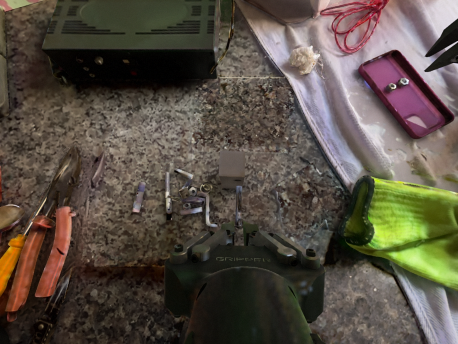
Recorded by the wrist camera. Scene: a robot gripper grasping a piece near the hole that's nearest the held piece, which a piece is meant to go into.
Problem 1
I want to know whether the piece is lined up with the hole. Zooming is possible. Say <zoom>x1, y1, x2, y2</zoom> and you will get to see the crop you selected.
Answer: <zoom>180, 140, 280, 240</zoom>
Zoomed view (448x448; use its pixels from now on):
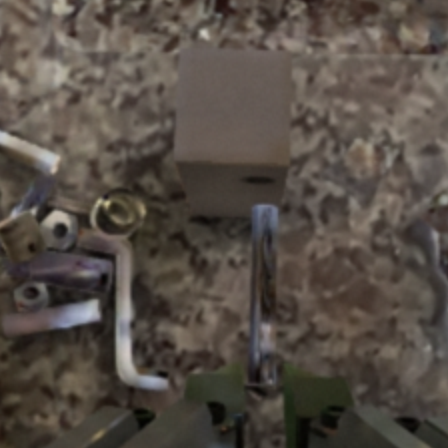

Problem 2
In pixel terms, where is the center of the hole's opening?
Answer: (258, 180)

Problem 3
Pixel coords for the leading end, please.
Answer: (265, 206)

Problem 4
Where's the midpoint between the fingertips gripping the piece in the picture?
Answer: (261, 367)

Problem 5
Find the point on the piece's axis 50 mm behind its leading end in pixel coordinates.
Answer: (261, 397)

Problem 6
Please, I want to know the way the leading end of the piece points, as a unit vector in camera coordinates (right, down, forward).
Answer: [0.03, -0.97, 0.26]

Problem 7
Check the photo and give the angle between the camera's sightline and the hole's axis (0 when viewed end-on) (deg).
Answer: 77.0°

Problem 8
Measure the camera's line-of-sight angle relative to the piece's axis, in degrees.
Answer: 79.1°

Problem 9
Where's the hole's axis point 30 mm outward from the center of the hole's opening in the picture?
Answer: (254, 289)

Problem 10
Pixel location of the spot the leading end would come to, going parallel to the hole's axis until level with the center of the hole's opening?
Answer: (265, 178)

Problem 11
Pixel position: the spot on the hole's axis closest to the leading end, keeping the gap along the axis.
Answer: (257, 208)

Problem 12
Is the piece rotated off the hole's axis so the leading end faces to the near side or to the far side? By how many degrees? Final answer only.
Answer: Near side, 0.3°

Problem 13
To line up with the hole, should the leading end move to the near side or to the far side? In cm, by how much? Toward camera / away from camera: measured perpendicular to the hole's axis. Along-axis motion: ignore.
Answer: Hard to tell from this view: somewhere between 0.20 cm to the near side and 0.90 cm to the far side. A closer look or another angle would help.
